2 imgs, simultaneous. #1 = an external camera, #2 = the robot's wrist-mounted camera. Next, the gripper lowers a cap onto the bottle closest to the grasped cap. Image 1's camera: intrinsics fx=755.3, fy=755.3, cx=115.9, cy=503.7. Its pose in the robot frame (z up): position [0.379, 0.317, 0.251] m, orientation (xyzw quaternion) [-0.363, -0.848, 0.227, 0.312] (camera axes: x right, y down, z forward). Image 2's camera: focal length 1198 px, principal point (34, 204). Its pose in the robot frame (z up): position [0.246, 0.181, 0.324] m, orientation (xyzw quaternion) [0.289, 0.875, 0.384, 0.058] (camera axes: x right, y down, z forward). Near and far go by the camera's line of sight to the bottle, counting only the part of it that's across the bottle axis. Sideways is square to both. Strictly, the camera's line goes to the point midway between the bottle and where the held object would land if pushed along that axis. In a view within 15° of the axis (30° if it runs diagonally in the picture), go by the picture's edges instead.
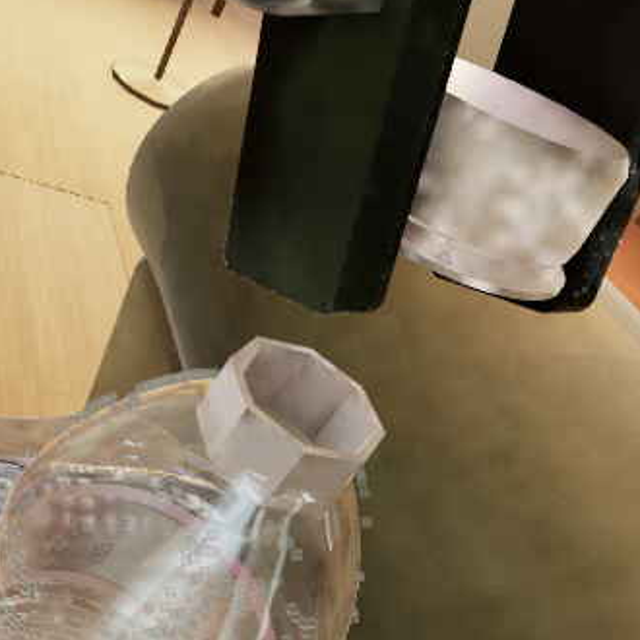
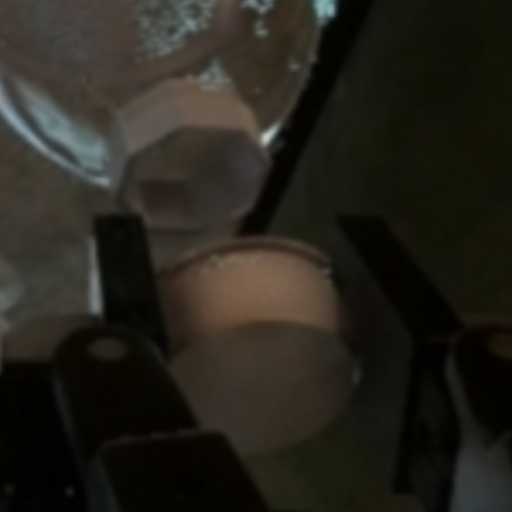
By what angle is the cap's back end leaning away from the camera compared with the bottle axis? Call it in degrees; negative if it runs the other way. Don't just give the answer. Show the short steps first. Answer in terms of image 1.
If it were straight, the cap would be seen about 74° from end-on
It's seen about 75° from end-on
Its back end leans 75 - 74 = 1° farther from the camera, so its leading end points closer to the camera
=> 1
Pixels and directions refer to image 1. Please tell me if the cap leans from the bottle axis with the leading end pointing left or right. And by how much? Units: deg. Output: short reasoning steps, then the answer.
Leading end at (437, 227)
10 mm back along its center line: (491, 140)
If it were straight, that would be at (499, 145)
The difference has a component of 9.5 px left
At about 9.47 px/mm, that's 9.5 / 9.47 = 1.0 mm
Its back end leans asin(1.0 / 10) = 6° that way, so its leading end points right
=> 6° right
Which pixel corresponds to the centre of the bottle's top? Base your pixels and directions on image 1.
(308, 396)
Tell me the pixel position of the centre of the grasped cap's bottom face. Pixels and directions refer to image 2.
(237, 316)
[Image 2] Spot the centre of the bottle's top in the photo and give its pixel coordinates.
(192, 183)
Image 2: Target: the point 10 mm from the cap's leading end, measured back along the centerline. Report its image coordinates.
(253, 370)
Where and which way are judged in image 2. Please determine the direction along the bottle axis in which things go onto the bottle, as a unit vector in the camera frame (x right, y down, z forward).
[-0.12, -0.71, 0.70]
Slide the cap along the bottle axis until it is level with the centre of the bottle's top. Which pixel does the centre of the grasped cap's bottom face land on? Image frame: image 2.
(195, 181)
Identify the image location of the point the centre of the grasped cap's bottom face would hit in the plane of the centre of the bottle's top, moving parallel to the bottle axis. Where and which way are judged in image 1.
(309, 394)
